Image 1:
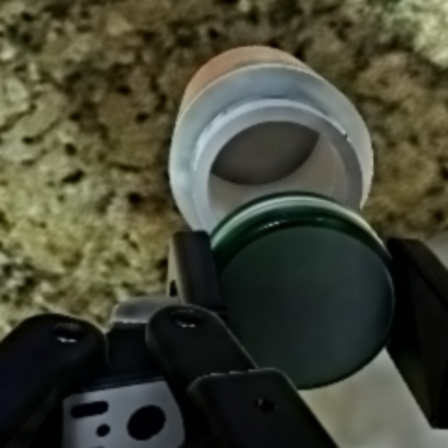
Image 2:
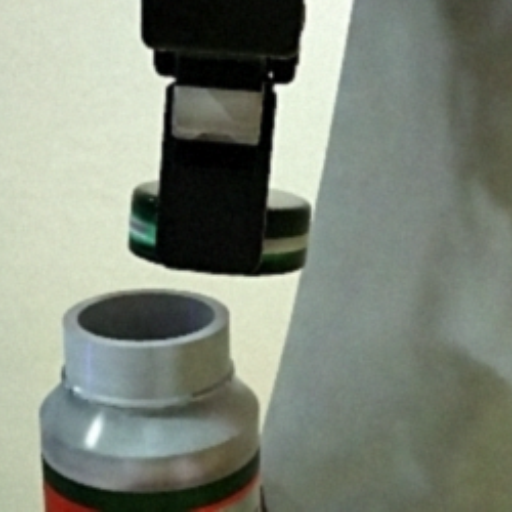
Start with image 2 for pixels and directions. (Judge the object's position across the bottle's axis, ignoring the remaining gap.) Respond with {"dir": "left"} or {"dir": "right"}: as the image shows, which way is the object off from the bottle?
{"dir": "right"}
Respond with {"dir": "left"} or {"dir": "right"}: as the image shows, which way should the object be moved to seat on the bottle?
{"dir": "left"}
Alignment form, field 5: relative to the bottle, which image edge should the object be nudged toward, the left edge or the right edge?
Left edge
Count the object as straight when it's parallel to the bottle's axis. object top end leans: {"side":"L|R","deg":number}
{"side":"R","deg":6}
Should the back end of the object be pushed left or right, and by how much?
Left, 6°
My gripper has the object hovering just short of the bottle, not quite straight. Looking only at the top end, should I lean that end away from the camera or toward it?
Toward the camera.
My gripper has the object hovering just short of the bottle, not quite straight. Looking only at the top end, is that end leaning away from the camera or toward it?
Away from the camera.
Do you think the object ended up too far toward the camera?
No
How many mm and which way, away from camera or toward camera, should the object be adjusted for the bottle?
1.2 mm toward the camera.
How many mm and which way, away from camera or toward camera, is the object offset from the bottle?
1.2 mm away from the camera.
